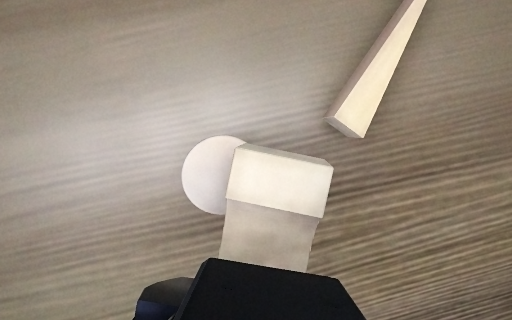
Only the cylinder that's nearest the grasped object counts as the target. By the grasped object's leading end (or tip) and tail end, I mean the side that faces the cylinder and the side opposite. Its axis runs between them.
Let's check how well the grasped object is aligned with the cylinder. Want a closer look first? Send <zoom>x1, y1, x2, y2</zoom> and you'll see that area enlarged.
<zoom>150, 10, 460, 320</zoom>
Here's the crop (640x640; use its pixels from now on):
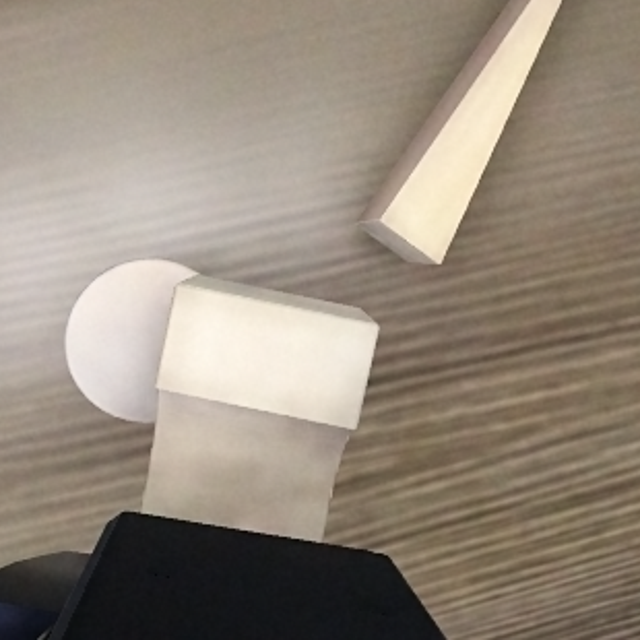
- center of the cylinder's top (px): (149, 341)
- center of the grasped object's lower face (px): (241, 466)
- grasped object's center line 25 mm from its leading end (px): (234, 509)
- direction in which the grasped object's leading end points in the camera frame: [0.07, -0.07, 1.00]
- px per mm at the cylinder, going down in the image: 5.7
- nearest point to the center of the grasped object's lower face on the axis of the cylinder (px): (148, 345)
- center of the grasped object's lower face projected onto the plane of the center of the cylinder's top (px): (238, 458)

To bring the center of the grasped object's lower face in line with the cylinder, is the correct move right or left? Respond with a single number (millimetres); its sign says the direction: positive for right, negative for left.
-15.8

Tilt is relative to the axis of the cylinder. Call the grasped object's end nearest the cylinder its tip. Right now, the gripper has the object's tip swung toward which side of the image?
Right

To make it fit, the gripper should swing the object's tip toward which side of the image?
Left

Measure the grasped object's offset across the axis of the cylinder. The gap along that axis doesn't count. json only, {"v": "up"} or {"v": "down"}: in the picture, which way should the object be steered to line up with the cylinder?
{"v": "up"}
